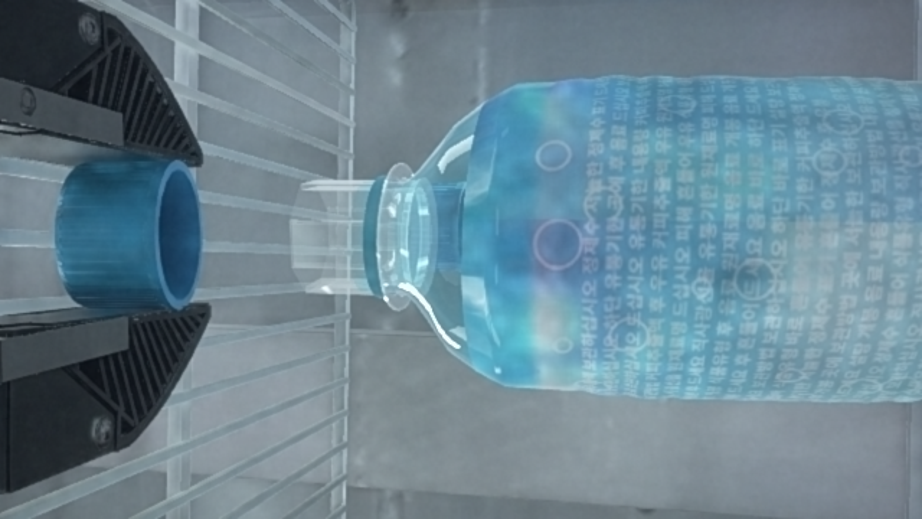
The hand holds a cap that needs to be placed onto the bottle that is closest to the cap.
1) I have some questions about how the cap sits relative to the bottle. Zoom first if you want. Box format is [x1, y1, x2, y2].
[10, 30, 380, 400]
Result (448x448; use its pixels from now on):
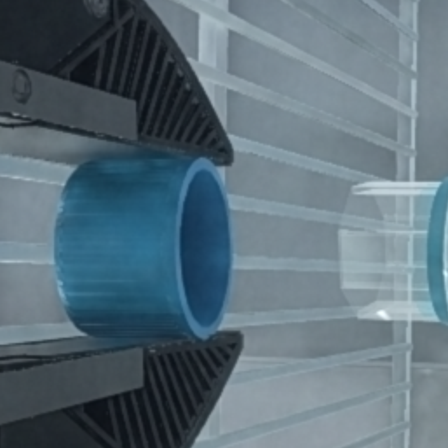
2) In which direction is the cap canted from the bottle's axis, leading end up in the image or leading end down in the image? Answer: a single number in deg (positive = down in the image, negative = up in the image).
-1.4
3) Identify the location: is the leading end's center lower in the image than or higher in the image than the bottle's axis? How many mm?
0.3 mm lower
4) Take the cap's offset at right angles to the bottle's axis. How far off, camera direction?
16.0 mm too close to the camera.
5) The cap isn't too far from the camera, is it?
No, it isn't.
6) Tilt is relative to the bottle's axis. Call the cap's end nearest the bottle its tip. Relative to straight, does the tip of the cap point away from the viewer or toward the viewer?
away
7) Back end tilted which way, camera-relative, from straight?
Toward the camera.
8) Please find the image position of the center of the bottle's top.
(364, 249)
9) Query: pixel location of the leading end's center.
(207, 248)
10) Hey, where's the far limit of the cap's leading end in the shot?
(233, 249)
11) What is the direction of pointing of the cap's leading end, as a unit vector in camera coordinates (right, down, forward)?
[1.00, -0.01, 0.03]
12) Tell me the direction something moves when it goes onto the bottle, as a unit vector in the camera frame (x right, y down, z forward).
[0.98, 0.02, -0.20]
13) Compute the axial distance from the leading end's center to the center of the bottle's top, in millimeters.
22.7
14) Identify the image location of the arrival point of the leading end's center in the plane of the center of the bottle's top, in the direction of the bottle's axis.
(329, 250)
